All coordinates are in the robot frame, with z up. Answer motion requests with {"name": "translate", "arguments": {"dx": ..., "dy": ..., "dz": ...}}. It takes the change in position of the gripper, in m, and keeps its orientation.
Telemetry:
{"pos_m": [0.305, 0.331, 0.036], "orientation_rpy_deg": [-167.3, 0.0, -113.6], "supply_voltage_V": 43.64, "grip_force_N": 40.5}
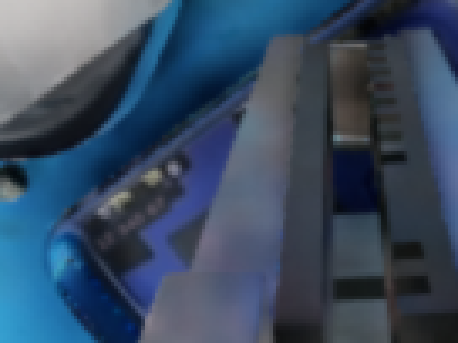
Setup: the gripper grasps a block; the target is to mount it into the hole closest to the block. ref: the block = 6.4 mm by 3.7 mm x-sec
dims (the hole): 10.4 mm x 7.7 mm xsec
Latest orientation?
[-167.3, 0.0, -113.6]
